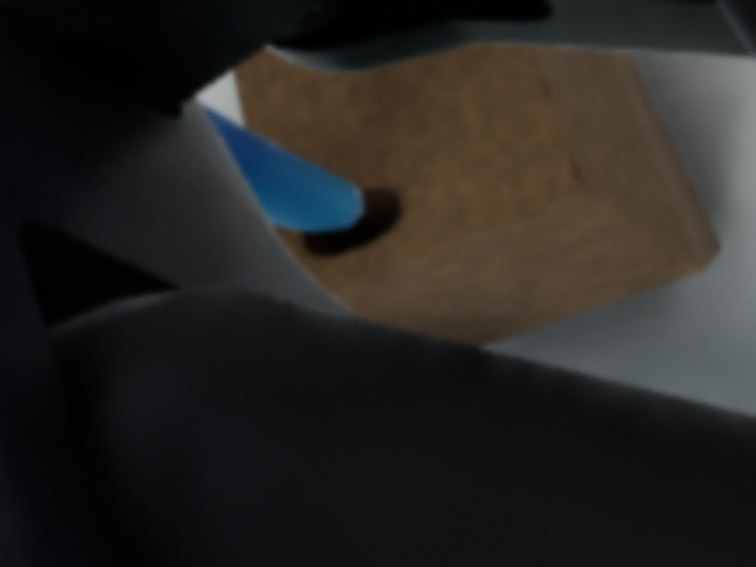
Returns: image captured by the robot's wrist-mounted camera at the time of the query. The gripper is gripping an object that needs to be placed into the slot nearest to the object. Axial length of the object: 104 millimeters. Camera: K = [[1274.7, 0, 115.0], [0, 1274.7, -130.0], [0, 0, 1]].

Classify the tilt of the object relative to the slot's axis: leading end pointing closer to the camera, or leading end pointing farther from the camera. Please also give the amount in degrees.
0°
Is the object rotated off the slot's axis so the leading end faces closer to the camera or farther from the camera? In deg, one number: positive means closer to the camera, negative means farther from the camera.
0
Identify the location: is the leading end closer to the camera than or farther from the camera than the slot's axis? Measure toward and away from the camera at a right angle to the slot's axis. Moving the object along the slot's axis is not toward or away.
Closer
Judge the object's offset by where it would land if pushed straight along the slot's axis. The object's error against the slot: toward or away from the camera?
Toward
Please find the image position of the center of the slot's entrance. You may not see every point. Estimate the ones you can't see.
(351, 222)
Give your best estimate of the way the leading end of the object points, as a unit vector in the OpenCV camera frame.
[0.64, 0.43, 0.64]
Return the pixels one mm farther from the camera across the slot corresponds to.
6.2
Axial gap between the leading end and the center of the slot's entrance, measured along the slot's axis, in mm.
11.1 mm
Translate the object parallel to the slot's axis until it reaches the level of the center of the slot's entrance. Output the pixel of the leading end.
(388, 240)
